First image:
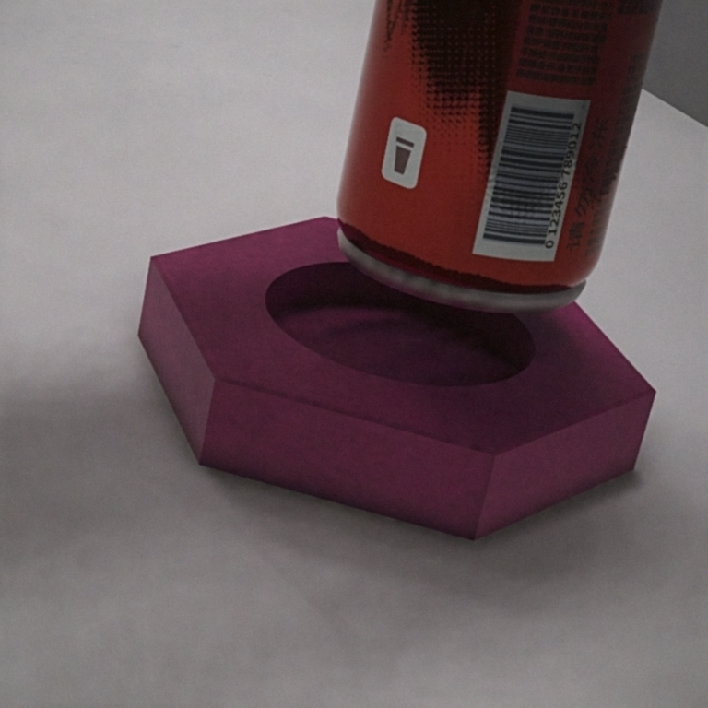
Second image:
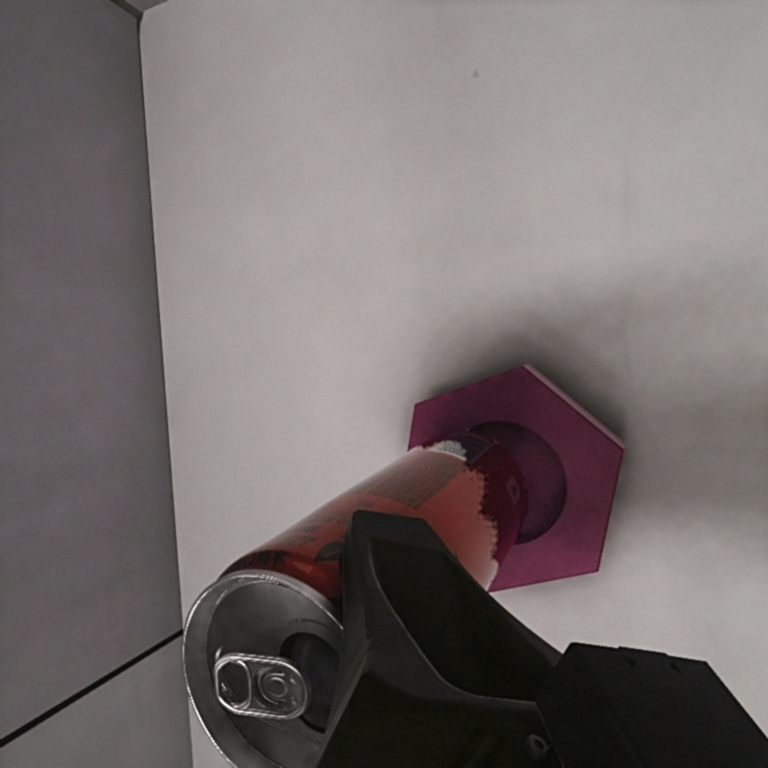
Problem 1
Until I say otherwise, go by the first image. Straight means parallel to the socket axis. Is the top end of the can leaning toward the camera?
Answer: No

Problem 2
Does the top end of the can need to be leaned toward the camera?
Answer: Yes

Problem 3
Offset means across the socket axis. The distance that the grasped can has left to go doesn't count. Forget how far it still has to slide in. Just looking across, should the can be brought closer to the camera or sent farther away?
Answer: closer

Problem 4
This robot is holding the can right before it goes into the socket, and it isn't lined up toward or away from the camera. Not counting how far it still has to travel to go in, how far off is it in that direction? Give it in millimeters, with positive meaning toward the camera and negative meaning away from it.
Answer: -7.2 mm

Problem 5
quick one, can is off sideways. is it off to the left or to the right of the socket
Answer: to the right
